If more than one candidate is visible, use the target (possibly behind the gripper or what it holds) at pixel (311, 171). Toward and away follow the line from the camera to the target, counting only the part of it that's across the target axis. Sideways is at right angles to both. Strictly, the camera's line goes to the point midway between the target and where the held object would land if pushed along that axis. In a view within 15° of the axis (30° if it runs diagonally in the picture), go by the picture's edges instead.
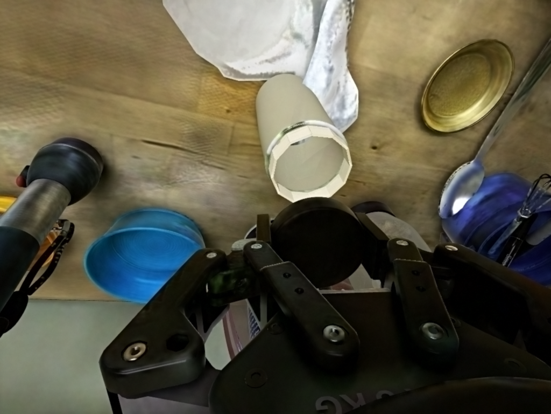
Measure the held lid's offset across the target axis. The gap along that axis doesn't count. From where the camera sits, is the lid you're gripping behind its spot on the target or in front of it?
Behind
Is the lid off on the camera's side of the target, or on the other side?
the other side
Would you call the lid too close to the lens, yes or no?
No
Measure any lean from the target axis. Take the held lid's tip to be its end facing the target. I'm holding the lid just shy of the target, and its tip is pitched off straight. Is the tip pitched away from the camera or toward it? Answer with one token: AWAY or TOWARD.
AWAY
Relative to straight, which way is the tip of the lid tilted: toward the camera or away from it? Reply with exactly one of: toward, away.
away
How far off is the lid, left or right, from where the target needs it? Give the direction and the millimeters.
11.7 mm left
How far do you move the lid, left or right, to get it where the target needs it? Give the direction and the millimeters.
11.7 mm right
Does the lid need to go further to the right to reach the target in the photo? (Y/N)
Y
